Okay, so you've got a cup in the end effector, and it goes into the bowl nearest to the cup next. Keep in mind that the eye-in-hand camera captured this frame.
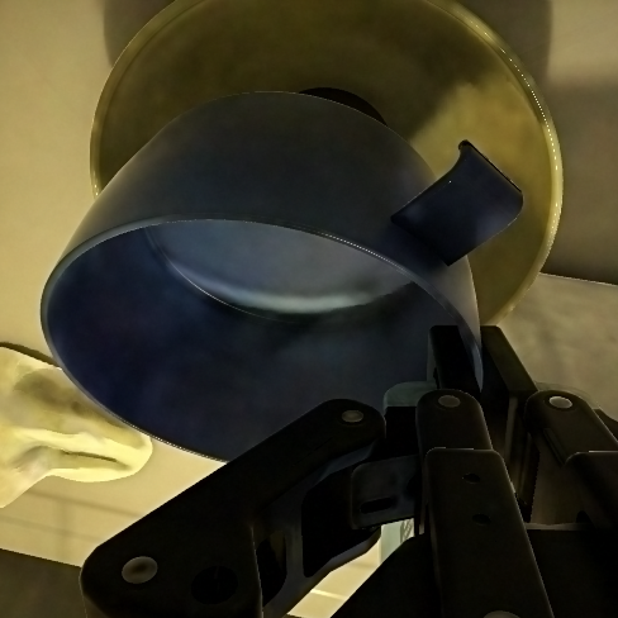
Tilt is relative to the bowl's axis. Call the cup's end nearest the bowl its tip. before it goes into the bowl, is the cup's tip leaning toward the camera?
yes
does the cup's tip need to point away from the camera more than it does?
yes
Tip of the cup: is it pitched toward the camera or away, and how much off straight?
Toward, 10°
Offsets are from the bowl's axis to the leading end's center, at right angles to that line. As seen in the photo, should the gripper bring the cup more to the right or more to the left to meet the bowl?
It should bring it more to the right.
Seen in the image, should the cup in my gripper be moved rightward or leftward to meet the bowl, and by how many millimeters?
Rightward, 7.3 mm
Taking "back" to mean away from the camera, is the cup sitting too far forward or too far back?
too far forward
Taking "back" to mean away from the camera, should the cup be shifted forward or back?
back
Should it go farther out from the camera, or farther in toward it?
Farther out from the camera, 0.9 mm.
